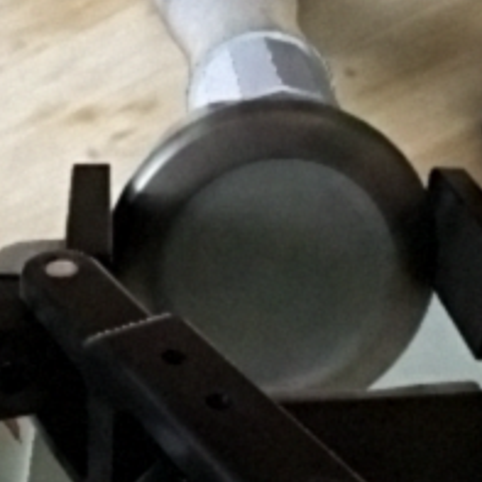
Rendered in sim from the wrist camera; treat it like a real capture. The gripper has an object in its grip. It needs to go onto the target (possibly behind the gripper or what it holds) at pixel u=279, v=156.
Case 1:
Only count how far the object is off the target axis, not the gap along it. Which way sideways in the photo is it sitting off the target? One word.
left
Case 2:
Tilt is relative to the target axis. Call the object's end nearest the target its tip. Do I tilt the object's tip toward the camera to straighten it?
Yes.
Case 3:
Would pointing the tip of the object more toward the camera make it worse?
No
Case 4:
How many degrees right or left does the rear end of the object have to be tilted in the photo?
5° left.
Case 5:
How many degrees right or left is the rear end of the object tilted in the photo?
5° right.
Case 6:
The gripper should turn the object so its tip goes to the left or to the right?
So the tip goes to the right.
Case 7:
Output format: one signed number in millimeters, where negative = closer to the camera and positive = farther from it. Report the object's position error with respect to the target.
-6
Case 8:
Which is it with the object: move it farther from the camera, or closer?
Move it farther from the camera, 6 mm.
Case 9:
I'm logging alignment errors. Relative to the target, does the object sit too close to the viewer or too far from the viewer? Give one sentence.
It sits too close to the viewer.
